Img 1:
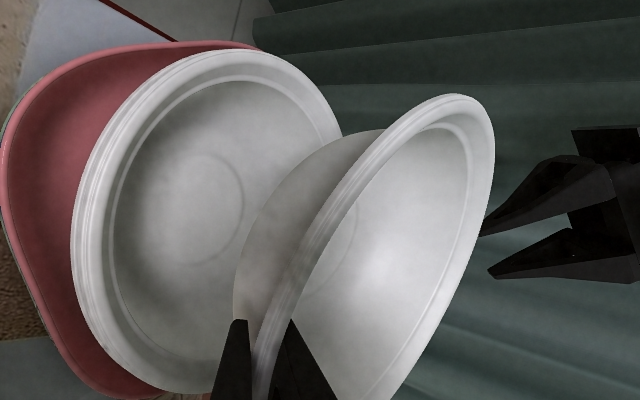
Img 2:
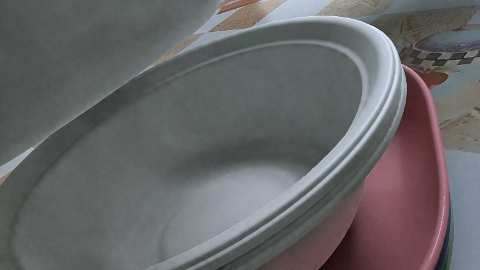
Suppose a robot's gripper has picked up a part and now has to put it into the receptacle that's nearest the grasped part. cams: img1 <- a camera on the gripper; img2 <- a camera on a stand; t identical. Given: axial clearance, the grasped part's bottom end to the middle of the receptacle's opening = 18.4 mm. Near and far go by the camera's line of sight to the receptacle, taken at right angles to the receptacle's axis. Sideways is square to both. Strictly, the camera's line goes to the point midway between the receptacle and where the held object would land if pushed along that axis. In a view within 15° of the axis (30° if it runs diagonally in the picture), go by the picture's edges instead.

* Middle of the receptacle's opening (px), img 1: [263, 225]
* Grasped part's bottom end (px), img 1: [314, 242]
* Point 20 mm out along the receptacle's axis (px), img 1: [300, 234]
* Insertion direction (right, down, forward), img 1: [-0.80, -0.14, 0.58]
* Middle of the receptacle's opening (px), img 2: [172, 118]
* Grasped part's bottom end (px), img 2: [107, 90]
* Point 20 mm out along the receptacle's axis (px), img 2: [140, 63]
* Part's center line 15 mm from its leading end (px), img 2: [73, 46]
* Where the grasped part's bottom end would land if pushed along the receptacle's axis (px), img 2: [139, 141]
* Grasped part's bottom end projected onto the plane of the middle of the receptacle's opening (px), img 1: [281, 233]

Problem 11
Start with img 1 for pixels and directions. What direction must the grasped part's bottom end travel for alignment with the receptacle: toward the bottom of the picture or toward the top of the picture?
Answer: Up

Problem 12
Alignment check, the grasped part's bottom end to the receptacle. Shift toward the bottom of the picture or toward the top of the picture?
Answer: Up

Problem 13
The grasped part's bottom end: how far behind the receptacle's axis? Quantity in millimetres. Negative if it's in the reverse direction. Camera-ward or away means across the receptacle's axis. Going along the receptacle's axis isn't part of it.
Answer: +12.4

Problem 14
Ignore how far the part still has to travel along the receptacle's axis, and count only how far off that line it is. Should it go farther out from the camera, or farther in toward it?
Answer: Farther in toward the camera, 12.4 mm.

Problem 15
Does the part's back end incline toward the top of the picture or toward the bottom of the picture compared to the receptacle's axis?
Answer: Down
